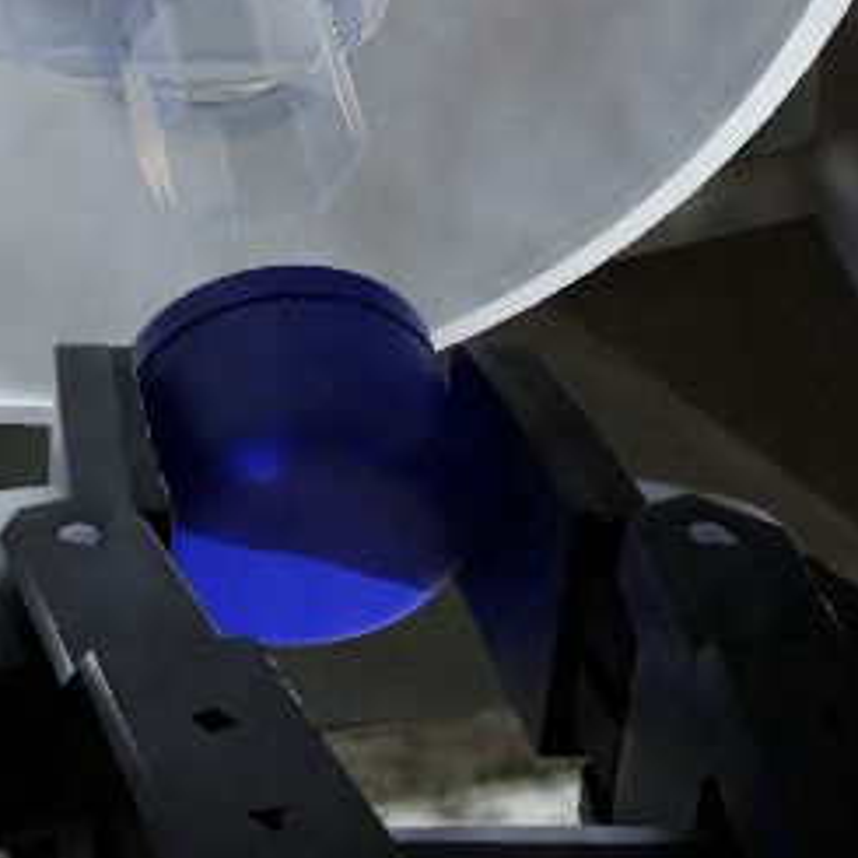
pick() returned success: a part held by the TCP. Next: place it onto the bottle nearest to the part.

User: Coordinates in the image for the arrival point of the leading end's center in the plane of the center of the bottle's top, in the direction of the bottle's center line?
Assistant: (228, 158)
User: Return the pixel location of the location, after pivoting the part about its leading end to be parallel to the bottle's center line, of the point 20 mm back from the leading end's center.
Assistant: (312, 554)
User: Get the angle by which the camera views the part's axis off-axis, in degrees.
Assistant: 46°
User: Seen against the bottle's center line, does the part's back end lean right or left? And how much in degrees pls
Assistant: 0°
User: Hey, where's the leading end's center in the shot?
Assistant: (276, 384)
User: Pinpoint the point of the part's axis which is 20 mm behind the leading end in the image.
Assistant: (307, 538)
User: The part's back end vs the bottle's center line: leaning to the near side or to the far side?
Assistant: near side
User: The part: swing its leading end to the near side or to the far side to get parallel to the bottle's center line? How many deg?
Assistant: near side, 7°
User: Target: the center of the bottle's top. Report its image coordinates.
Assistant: (254, 156)
